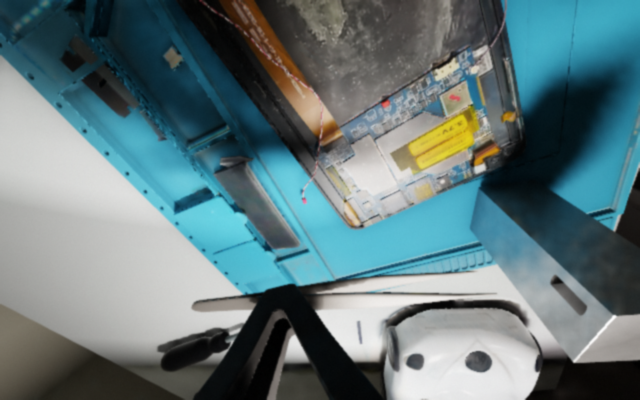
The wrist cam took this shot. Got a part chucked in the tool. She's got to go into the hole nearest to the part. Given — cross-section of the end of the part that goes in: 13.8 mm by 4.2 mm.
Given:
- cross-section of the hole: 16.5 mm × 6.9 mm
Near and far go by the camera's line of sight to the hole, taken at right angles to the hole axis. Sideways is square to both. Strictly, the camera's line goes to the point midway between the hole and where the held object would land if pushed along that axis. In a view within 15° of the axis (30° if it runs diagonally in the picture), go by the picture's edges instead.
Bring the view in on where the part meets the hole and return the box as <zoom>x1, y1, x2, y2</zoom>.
<zoom>280, 40, 640, 400</zoom>
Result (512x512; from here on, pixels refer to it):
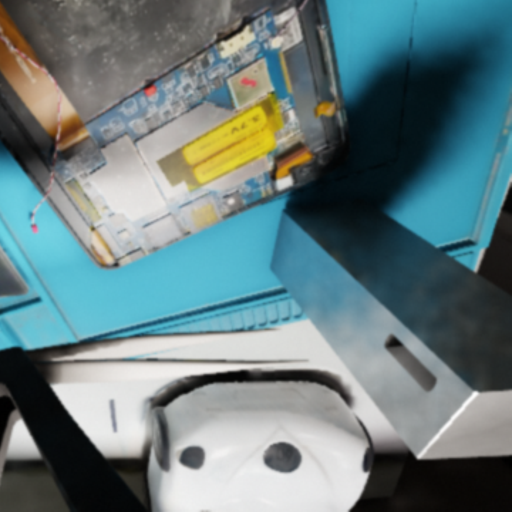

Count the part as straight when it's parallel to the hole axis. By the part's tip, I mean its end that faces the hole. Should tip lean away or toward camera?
toward

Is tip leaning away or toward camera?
away

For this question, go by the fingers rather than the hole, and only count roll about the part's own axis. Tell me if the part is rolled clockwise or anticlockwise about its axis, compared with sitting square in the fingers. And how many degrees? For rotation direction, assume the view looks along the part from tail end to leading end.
6° anticlockwise

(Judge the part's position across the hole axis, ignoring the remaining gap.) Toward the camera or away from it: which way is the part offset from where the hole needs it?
Toward

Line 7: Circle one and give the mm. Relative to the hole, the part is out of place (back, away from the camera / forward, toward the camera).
Forward, toward the camera, 6.5 mm

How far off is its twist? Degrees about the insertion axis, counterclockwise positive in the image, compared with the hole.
+9

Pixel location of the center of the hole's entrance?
(408, 361)

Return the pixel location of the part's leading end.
(294, 343)

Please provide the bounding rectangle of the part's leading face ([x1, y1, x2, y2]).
[281, 327, 309, 362]

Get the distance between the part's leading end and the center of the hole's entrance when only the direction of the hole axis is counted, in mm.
32.2

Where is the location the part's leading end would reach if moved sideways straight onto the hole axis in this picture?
(293, 370)

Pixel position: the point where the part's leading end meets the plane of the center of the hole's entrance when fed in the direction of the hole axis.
(413, 333)
